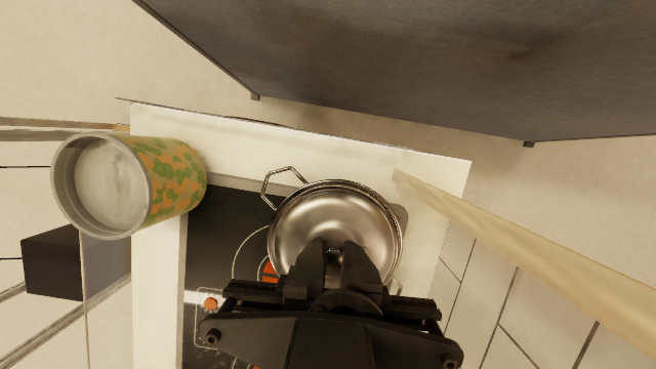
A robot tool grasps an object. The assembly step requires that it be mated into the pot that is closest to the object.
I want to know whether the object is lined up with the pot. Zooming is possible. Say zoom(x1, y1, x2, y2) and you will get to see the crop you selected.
zoom(160, 100, 410, 350)
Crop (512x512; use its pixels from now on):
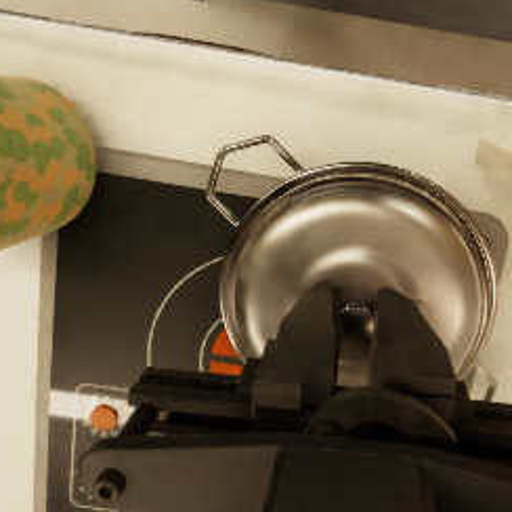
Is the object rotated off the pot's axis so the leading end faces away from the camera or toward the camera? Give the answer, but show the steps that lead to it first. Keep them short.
If it were straight, the object would be seen about 27° from end-on
It's seen about 24° from end-on
Its tail end leans 27 - 24 = 3° toward the camera, so its leading end points away from the camera
Answer: away
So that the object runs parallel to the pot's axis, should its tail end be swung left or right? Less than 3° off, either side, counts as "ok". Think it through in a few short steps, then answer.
Leading end at (355,302)
10 mm back along its center line: (355,315)
If it were straight, that would be at (355,317)
The difference has a component of 0.3 px left
At about 3.09 px/mm, that's 0.3 / 3.09 = 0.1 mm
Its tail end leans asin(0.1 / 10) = 1° that way, so its leading end points right
Answer: ok
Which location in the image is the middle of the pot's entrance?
(357,300)
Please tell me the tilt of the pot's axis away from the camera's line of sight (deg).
27°
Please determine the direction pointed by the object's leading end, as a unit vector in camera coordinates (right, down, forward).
[0.03, -0.14, 0.99]
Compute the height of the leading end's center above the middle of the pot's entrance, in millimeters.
4.7 mm
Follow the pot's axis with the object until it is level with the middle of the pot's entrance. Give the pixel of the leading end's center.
(355,296)
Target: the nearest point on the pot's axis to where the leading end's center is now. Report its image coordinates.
(357,306)
